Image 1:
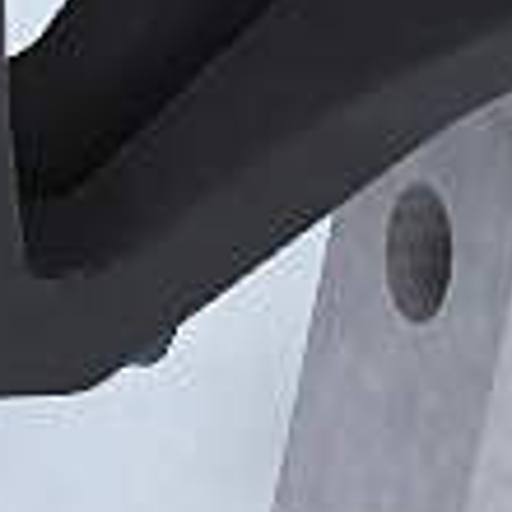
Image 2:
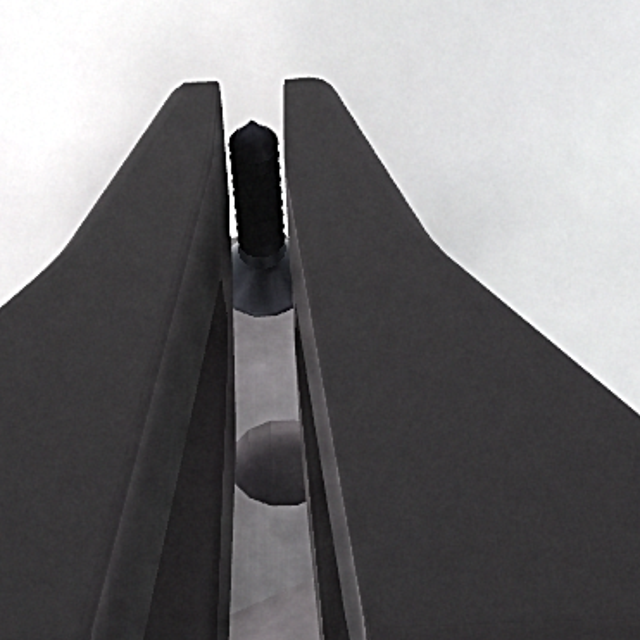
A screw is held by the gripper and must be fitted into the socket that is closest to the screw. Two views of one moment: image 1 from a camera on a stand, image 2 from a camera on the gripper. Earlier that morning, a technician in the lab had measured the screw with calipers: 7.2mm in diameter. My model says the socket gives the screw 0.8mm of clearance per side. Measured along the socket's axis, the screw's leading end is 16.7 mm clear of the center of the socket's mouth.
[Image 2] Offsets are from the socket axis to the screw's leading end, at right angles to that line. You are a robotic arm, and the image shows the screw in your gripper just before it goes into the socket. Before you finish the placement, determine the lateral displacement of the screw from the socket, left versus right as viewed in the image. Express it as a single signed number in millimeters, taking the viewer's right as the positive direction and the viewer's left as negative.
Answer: -0.8 mm
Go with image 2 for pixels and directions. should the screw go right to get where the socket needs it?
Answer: yes
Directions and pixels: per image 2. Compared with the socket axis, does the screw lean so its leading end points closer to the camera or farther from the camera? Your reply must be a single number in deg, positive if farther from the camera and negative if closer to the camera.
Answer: 9
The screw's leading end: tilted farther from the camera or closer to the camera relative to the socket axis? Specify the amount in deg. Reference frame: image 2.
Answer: Farther, 9°
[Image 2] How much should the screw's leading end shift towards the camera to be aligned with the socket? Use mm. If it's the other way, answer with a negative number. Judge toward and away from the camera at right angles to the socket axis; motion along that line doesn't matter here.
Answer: 4.2
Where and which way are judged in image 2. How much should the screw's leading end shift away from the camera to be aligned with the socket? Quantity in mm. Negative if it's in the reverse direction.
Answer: -4.2
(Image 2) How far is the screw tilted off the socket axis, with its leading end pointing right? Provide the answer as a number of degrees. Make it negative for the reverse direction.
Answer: 1
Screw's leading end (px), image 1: (148, 307)
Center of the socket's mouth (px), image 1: (418, 253)
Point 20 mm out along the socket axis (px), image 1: (115, 250)
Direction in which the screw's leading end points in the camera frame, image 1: [0.77, 0.09, 0.63]
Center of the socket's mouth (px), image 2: (283, 462)
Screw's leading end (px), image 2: (264, 277)
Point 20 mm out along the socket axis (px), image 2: (276, 286)
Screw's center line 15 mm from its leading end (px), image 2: (254, 155)
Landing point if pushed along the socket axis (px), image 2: (271, 421)
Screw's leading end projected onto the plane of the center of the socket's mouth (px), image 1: (398, 308)
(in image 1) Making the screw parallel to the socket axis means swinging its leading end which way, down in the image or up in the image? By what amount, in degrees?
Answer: Up, 5°
